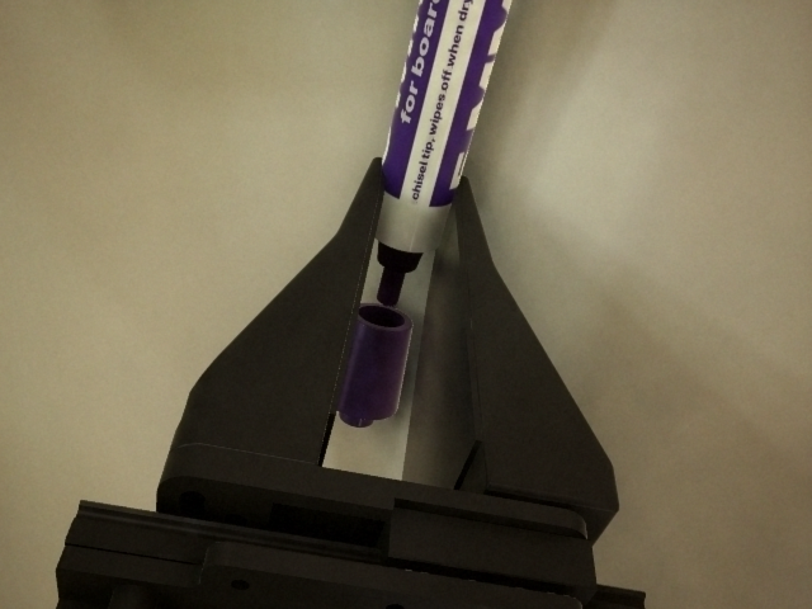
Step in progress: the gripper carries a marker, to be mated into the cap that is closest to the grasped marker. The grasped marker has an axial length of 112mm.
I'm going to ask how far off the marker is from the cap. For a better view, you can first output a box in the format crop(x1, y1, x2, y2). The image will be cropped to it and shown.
crop(280, 190, 470, 380)
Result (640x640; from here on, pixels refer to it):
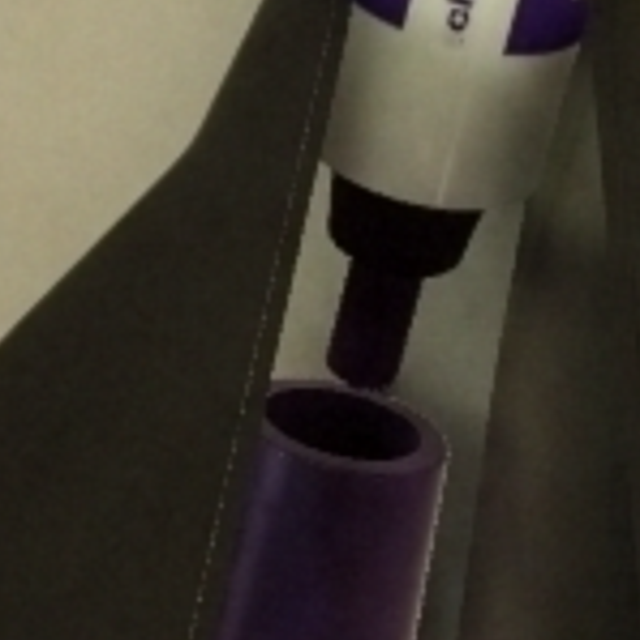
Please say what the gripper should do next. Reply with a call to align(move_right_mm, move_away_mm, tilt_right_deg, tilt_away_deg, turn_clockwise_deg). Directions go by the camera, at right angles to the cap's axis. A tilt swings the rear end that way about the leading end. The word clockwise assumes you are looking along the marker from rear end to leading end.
align(-0.3, 3.3, -1, 10, 0)
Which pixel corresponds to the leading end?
[355, 390]
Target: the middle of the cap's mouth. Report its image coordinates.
[342, 423]
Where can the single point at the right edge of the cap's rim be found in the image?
[421, 443]
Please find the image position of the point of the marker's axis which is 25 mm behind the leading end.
[441, 66]
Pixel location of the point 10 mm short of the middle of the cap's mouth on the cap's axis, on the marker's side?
[375, 292]
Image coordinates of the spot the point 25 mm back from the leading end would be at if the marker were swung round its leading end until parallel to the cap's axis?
[442, 43]
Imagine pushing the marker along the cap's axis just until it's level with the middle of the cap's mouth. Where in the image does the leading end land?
[342, 442]
